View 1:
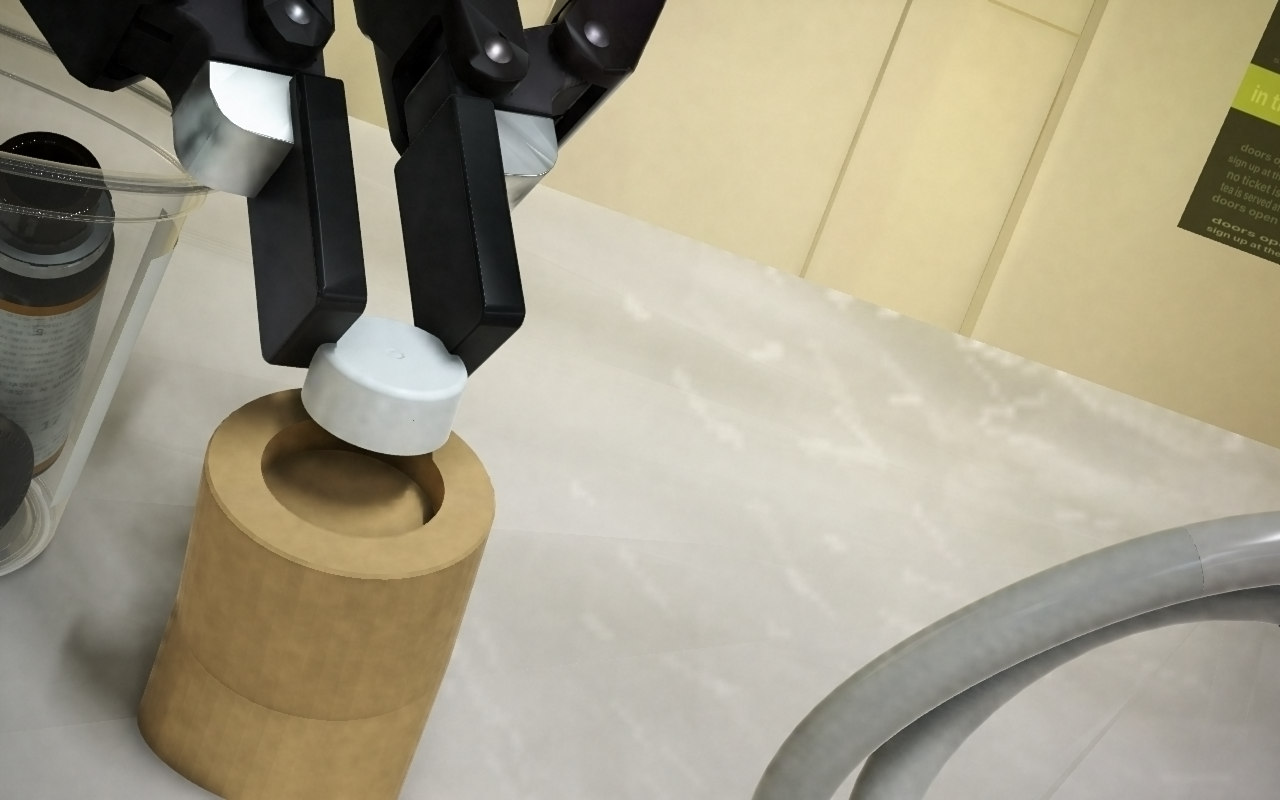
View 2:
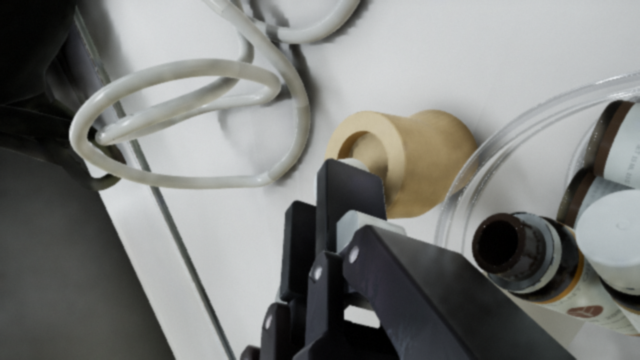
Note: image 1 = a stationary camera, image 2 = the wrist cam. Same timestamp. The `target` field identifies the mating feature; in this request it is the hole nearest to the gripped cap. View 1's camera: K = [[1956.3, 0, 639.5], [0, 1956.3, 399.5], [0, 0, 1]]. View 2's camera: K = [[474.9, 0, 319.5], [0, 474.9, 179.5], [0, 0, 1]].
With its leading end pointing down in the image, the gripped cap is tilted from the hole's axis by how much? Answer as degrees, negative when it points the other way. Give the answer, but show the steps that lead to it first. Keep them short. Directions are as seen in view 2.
Leading end at (352, 187)
10 mm back along its center line: (332, 191)
If it were straight, that would be at (333, 187)
The difference has a component of 3.9 px down in the image
At about 2.85 px/mm, that's 3.9 / 2.85 = 1.4 mm
Its back end leans asin(1.4 / 10) = 8° that way, so its leading end points up in the image
=> -8

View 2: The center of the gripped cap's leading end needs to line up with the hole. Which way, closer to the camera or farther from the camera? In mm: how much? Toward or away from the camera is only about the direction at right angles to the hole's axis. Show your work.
View 2: leading end at (352, 187), hole at (360, 165)
View 1: leading end at (376, 412), hole at (353, 475)
Let g be the gap along the axis, d the offset away from view 2's camera, and s the offset downward in view 2
s ≈ 8.4 mm
In view 2 it looks 2.5 mm out along the axis: 0.67 g + 0.74 d - 0.03 s = 2.5
In view 1 it looks 9.5 mm out along the axis: 0.78 g - 0.16 d + 0.6 s = 9.5
Solving: g = 5.5 mm, d = -1.2 mm
=> farther, 1.2 mm

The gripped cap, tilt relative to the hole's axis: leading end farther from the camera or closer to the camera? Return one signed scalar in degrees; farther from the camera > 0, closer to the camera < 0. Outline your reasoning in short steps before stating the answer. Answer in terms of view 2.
Leading end at (352, 187)
10 mm back along its center line: (332, 191)
If it were straight, that would be at (333, 187)
The difference has a component of 0.6 px farther from the camera
At about 2.0 px/mm, that's 0.6 / 2.0 = 0.3 mm
Its back end leans asin(0.3 / 10) = 2° that way, so its leading end points closer to the camera
=> -2
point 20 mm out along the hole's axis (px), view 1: (382, 362)
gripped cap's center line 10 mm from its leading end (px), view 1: (395, 353)
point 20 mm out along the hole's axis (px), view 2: (321, 163)
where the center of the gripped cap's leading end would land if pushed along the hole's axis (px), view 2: (362, 188)
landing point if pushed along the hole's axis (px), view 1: (368, 441)
